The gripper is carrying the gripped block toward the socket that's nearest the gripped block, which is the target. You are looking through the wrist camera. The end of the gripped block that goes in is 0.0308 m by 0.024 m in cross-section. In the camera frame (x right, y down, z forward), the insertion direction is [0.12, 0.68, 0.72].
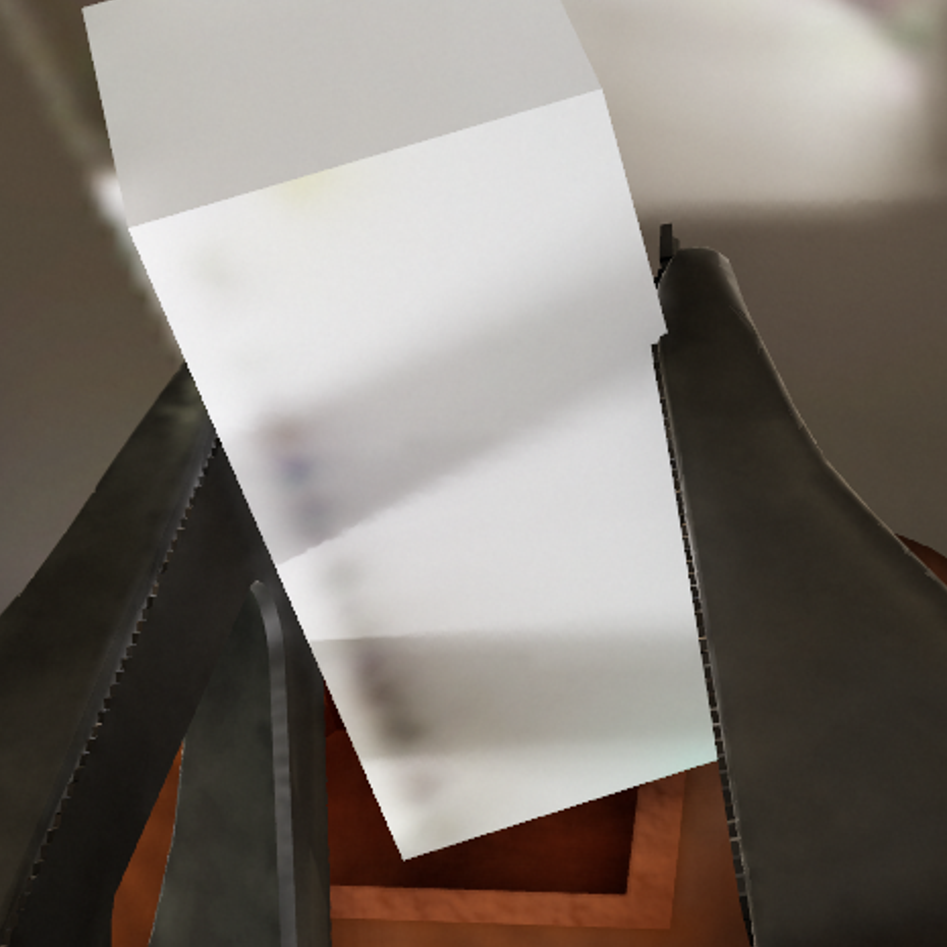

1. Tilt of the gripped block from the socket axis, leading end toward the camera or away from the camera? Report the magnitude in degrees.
Toward, 1°

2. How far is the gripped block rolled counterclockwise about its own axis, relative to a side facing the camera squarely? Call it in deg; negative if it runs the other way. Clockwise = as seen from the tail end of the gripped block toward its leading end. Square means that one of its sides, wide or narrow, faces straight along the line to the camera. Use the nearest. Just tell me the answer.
+3

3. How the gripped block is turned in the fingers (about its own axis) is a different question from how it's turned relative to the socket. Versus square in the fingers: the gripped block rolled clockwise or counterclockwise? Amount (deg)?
Counterclockwise, 12°

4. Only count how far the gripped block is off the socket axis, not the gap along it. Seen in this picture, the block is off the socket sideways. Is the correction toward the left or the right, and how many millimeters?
Toward the left, 9 mm

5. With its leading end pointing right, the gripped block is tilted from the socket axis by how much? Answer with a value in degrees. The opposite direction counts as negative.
+1

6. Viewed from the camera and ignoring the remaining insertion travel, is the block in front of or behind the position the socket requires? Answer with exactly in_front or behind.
behind

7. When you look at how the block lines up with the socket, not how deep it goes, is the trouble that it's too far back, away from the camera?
Yes

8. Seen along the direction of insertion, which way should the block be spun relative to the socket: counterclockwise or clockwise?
It should be spun clockwise.

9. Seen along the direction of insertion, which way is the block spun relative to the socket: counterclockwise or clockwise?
It's spun counterclockwise.
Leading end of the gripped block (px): [551, 684]
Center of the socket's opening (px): [448, 755]
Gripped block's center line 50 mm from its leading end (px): [431, 225]
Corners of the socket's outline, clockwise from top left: [289, 631], [656, 636], [626, 895], [227, 881]
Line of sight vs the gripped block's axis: 38°
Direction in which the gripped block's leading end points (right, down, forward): [0.15, 0.69, 0.71]
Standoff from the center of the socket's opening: 2 mm
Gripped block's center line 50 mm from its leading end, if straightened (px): [451, 227]
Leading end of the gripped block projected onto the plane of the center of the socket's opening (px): [554, 697]
